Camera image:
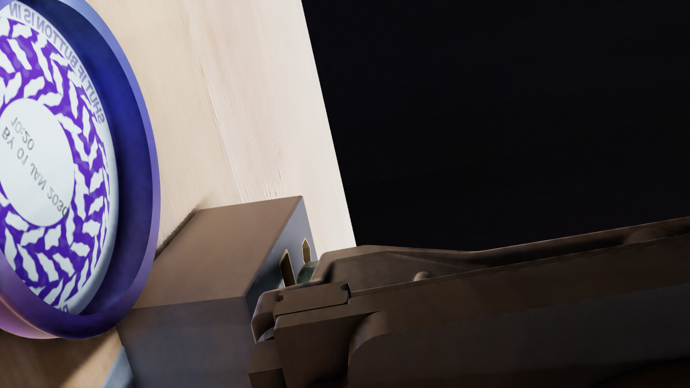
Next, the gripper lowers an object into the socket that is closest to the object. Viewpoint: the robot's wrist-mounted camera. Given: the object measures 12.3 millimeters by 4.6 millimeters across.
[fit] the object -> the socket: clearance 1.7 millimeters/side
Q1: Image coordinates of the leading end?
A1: (300,288)

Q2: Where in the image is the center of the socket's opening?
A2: (290,287)

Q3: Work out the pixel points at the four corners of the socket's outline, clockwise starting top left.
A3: (287,251), (301,307), (294,323), (279,265)

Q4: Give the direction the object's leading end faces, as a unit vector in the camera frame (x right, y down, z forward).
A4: [-0.97, 0.15, 0.21]

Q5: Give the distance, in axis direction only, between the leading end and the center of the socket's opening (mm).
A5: 1.5 mm

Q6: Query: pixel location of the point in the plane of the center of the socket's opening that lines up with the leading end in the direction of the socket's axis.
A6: (294,289)

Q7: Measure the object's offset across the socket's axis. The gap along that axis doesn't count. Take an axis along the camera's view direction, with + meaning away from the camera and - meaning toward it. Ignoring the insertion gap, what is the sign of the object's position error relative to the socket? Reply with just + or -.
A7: +

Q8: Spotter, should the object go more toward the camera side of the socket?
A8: Yes

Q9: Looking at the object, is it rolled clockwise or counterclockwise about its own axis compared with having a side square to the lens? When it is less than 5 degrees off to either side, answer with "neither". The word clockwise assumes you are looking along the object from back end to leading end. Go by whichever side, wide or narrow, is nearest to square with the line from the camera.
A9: counterclockwise
